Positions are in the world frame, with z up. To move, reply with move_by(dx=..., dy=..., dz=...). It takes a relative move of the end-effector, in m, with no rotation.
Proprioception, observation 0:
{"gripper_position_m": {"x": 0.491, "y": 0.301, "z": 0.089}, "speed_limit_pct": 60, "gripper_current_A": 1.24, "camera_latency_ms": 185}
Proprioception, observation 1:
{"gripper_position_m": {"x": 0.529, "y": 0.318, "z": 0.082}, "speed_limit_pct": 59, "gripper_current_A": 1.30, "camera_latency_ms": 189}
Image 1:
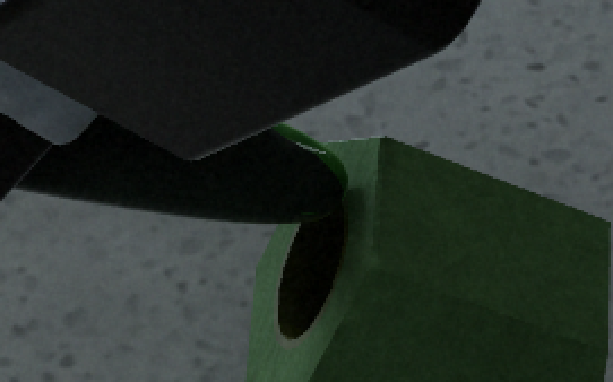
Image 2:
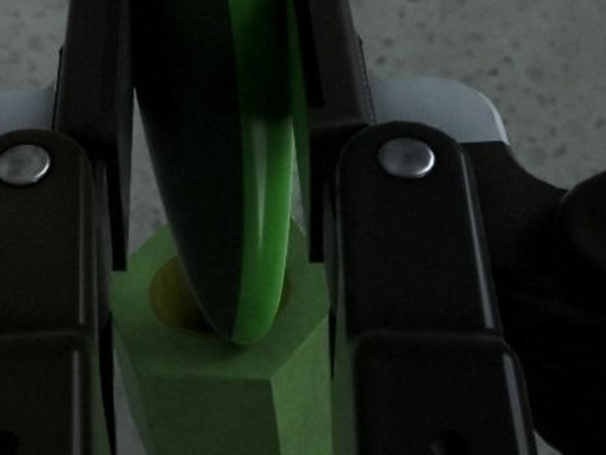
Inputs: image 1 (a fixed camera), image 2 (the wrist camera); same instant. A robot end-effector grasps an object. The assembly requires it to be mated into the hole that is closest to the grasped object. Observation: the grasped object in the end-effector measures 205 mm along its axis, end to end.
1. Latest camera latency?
189 ms
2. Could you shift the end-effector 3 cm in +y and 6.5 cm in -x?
move_by(dx=-0.065, dy=0.030, dz=0.000)
